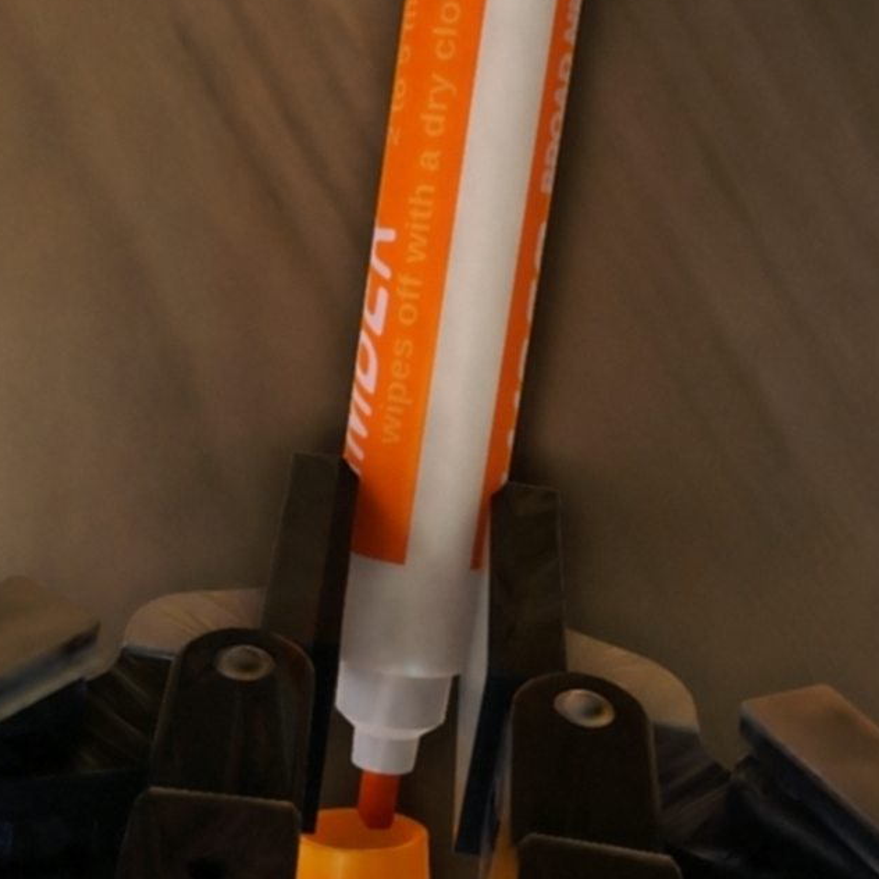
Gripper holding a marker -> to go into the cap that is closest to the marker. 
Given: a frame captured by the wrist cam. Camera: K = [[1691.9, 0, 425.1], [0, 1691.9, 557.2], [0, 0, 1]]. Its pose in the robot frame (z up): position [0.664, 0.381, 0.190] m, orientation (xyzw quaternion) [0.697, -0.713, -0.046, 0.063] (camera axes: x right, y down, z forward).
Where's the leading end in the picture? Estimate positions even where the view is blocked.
(373, 823)
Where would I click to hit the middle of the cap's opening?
(357, 829)
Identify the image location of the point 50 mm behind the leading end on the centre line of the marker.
(438, 376)
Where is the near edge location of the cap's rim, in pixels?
(355, 848)
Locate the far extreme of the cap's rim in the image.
(358, 811)
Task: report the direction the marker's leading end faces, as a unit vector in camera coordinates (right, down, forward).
[-0.14, 0.97, 0.19]
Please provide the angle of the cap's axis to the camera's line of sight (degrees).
72.1 deg
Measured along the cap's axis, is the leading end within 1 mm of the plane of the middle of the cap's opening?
yes
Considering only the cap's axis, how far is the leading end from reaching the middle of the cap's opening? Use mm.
0.6 mm
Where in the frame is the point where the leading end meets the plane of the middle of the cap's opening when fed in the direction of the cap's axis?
(373, 828)
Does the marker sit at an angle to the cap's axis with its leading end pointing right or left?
left
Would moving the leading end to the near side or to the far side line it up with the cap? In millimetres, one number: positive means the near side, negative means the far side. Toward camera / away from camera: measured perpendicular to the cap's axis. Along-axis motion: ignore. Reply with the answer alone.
0.5
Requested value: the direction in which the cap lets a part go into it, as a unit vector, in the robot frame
[-1.00, 0.07, 0.00]
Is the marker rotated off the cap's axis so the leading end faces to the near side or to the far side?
far side
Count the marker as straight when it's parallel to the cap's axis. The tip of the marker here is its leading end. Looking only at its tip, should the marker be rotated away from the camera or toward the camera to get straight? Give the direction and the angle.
Toward the camera, 2.7°
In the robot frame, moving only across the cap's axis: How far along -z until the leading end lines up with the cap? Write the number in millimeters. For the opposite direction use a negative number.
-0.5
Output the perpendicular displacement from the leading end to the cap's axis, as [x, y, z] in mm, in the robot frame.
[0.1, 1.8, 0.5]
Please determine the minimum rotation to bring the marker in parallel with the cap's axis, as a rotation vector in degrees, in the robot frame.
[0, 3, 5]
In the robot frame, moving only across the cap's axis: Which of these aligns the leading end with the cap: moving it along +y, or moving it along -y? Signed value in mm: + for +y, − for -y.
1.8
